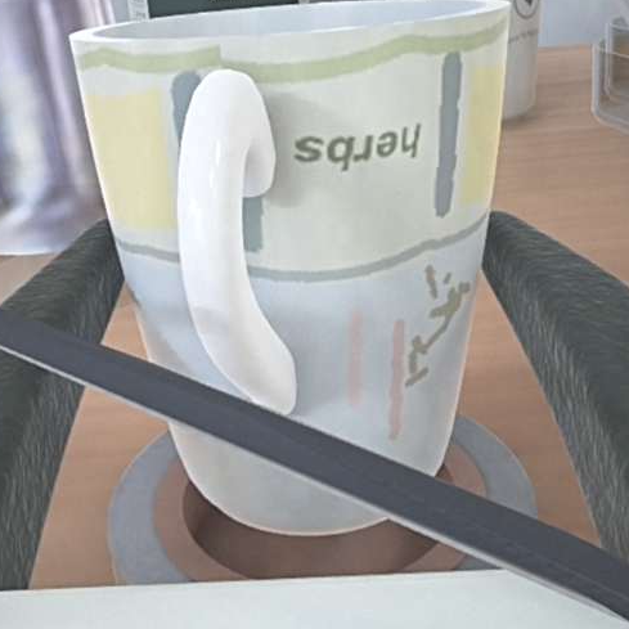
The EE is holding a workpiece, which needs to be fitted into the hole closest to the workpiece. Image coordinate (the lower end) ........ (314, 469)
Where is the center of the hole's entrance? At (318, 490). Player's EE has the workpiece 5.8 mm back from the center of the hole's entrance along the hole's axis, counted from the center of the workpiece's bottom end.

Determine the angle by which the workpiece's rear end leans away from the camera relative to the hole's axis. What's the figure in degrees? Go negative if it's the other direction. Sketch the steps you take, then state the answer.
Lower end at (314, 469)
50 mm back along its center line: (300, 235)
If it were straight, that would be at (301, 242)
The difference has a component of 7.6 px away from the camera
At about 2.03 px/mm, that's 7.6 / 2.03 = 3.7 mm
Its rear end leans asin(3.7 / 50) = 4° that way, so its lower end points towards the camera
Answer: 4

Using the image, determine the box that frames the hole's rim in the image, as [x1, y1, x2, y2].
[182, 416, 456, 588]

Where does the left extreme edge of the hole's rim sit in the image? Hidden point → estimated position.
(182, 497)

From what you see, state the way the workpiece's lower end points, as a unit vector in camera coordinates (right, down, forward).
[0.07, 0.91, 0.40]

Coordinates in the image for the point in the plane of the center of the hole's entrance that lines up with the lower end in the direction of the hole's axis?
(316, 491)
